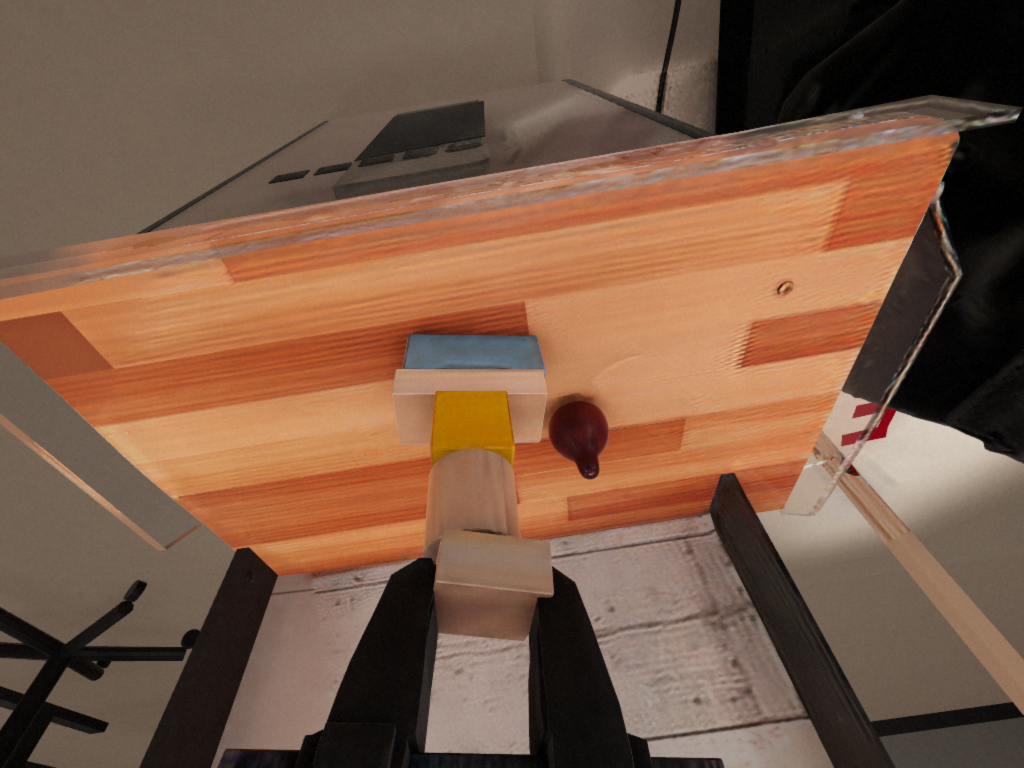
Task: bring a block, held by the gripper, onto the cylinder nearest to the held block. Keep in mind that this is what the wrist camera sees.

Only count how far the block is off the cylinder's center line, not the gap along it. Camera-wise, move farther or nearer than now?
Farther
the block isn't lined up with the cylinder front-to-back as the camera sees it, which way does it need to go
back, away from the camera
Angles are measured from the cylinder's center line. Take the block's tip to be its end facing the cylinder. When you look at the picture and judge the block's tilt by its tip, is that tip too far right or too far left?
The tip is too far right.
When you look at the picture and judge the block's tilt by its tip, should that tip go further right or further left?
The tip should go further left.
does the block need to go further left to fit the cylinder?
yes
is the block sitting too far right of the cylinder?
yes
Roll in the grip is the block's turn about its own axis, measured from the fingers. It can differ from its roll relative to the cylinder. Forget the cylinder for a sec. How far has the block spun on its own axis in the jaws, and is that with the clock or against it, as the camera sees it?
9 degrees with the clock
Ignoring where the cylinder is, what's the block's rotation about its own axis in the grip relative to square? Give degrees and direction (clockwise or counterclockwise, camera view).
9° clockwise
